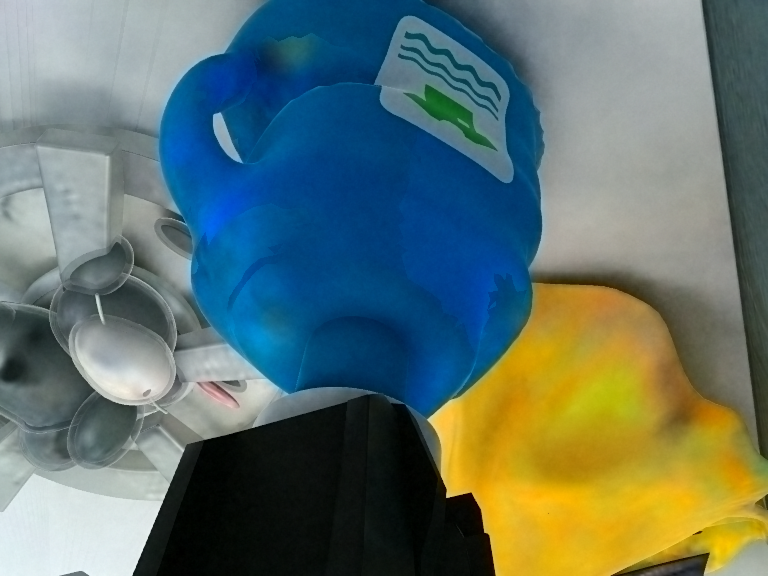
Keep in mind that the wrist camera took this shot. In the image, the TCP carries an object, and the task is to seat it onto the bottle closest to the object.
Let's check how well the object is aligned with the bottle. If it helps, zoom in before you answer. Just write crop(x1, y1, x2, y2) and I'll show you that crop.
crop(160, 240, 450, 530)
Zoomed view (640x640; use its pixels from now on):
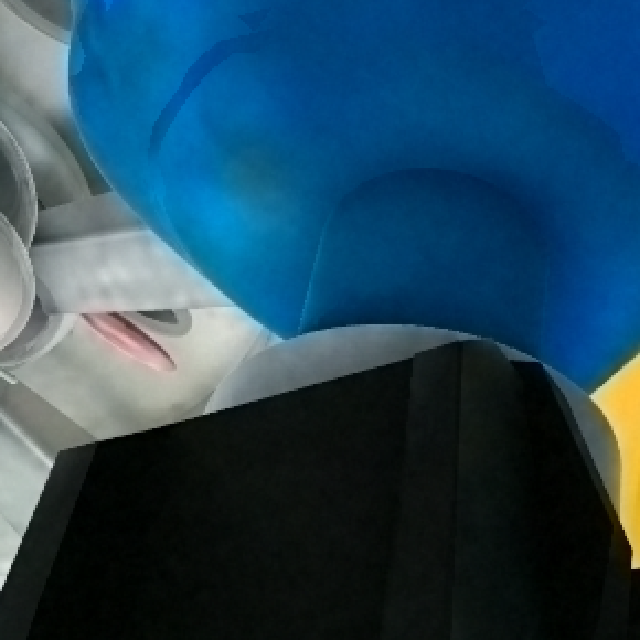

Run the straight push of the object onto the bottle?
No. Tilt the object's rear end 11° to the near side, pivoting on its leading end. Then guide it straight on.
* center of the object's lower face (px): (411,447)
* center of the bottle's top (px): (414,386)
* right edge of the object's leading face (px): (619,473)
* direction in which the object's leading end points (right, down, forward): [0.07, -0.72, 0.69]
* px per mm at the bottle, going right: 16.2
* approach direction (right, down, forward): [0.07, -0.57, 0.82]
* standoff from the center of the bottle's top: 5 mm
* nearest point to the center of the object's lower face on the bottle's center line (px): (405,446)
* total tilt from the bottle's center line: 11°
